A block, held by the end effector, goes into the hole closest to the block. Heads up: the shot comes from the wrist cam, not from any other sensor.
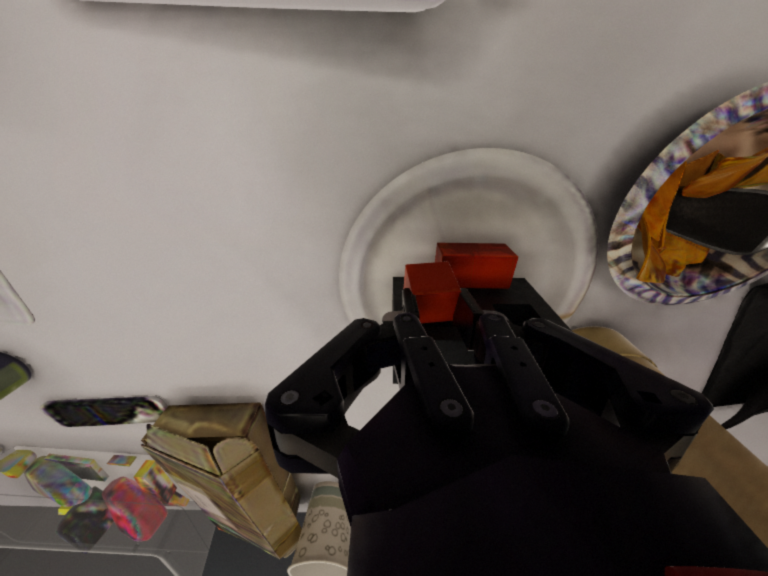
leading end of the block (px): (426, 306)
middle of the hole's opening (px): (436, 314)
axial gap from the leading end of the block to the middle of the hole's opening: 11.4 mm
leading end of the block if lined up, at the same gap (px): (438, 301)
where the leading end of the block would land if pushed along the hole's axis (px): (425, 320)
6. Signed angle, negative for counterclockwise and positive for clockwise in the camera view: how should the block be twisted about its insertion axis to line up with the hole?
8°
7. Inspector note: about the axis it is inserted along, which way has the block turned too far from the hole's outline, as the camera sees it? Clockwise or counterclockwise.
counterclockwise
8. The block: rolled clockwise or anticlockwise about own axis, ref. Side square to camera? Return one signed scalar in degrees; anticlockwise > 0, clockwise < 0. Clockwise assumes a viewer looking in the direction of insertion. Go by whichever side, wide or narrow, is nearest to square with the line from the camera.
21
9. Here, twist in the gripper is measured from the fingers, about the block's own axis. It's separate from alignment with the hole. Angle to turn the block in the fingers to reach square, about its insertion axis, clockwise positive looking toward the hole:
+7°
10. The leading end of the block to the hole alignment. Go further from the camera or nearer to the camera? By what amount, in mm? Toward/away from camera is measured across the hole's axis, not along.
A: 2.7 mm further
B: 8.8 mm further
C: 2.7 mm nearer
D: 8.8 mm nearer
B
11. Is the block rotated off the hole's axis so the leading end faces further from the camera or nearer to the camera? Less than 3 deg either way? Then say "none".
further
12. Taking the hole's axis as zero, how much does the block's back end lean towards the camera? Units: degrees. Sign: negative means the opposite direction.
15
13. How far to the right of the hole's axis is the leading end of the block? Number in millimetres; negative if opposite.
-7.4
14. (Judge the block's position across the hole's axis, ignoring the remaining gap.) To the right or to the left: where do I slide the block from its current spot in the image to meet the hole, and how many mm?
To the right, 7.4 mm
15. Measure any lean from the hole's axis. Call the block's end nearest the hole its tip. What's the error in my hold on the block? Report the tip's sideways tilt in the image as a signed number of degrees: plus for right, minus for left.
-3°
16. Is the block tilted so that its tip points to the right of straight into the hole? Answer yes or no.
no
